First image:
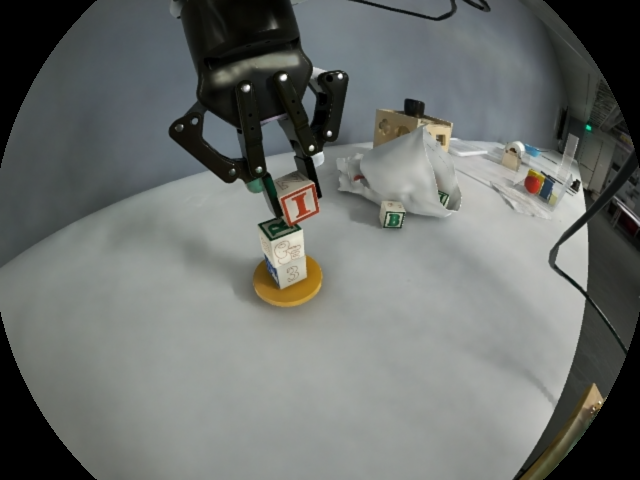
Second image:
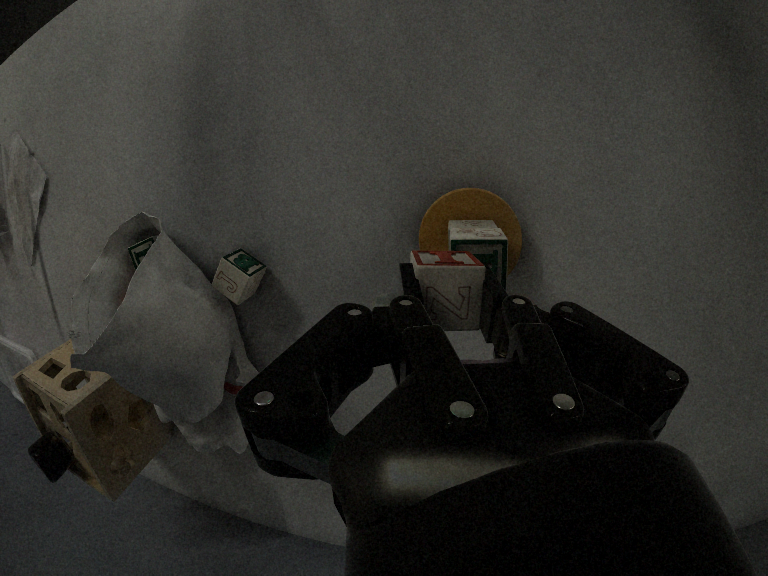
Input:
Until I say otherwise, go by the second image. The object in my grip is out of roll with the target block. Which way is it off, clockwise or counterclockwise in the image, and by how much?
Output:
Clockwise, by 3.9°.

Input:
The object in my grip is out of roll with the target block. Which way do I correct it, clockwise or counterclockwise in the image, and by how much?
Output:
Counterclockwise, by 3.9°.

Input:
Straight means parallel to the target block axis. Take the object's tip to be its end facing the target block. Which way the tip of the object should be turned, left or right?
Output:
It should be turned to the right.

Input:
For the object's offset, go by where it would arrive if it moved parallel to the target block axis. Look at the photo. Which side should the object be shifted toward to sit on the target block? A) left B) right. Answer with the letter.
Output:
B

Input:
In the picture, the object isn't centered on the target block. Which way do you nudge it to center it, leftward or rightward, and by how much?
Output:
Rightward, 21 mm

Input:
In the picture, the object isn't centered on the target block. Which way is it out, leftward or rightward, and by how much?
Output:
Leftward, 21 mm

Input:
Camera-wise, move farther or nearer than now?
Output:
Nearer
